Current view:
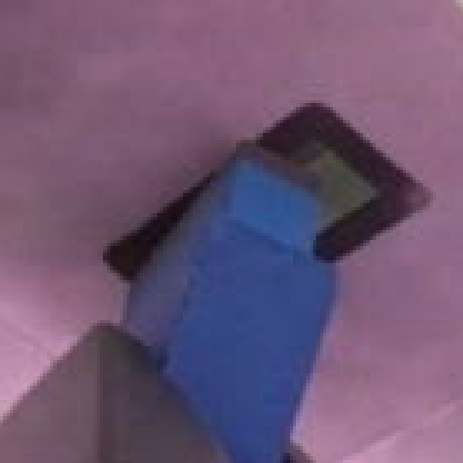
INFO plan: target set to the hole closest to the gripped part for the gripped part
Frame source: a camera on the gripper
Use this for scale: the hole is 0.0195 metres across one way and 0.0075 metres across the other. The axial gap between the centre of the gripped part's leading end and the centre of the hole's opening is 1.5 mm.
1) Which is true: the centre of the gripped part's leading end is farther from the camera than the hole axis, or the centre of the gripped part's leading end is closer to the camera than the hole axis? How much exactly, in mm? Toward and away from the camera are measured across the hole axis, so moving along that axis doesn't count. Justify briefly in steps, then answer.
Leading end at [222, 233], hole at [259, 230]
Gap along the axis ≈ 1.5 mm
Pushed straight in, it lands at [225, 220]
Its miss has a component of 2.8 px closer to the camera
Scale that way ≈ 9.53 px/mm
Offset = 2.8 / 9.53 = 0.3 mm
Answer: Closer, 0.3 mm
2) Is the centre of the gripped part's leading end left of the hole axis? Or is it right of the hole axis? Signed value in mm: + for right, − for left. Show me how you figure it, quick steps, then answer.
Leading end at [222, 233], hole at [259, 230]
Gap along the axis ≈ 1.5 mm
Pushed straight in, it lands at [225, 220]
Its miss has a component of 35.0 px left
Scale that way ≈ 13.27 px/mm
Offset = 35.0 / 13.27 = 2.6 mm
Answer: -2.6
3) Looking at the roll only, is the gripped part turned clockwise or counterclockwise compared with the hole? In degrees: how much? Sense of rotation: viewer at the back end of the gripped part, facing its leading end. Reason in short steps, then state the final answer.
Across its leading end, its midline runs from [183, 215] to [260, 252]
Matched to the hole, that would run from [190, 209] to [254, 258]
So it's rolled about 15° counterclockwise
Answer: Counterclockwise, 15°
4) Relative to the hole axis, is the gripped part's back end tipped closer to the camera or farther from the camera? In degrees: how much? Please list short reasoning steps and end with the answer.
If it were straight, the gripped part would be seen about 44° from end-on
It's seen about 45° from end-on
Its back end leans 45 - 44 = 1° farther from the camera, so its leading end points closer to the camera
Answer: Farther, 1°
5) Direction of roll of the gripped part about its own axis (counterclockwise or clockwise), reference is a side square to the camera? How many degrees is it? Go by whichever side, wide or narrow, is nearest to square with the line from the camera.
Clockwise, 20°
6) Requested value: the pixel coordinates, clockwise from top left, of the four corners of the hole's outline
[138, 260], [315, 136], [387, 197], [209, 312]
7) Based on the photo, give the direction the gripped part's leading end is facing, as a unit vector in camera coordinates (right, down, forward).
[0.06, -0.68, 0.73]
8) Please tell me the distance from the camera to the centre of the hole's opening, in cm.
10.3 cm
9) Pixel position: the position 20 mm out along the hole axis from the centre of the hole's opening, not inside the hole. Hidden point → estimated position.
[219, 440]
